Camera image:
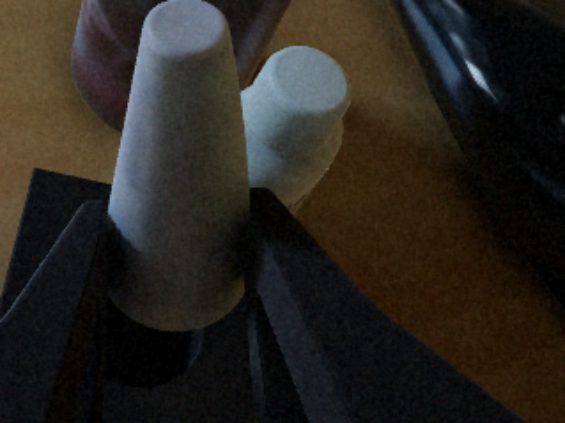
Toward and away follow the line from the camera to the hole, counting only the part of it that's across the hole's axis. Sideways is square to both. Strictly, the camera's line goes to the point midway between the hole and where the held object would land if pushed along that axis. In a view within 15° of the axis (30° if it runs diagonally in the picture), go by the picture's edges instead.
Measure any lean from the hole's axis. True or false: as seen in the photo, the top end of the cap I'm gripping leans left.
True

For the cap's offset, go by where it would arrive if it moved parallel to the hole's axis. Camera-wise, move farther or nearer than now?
Nearer

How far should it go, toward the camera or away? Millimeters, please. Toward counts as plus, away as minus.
+2.3 mm

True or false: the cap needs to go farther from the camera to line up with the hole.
False

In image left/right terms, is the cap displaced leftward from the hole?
No

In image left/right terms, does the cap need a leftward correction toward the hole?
Yes
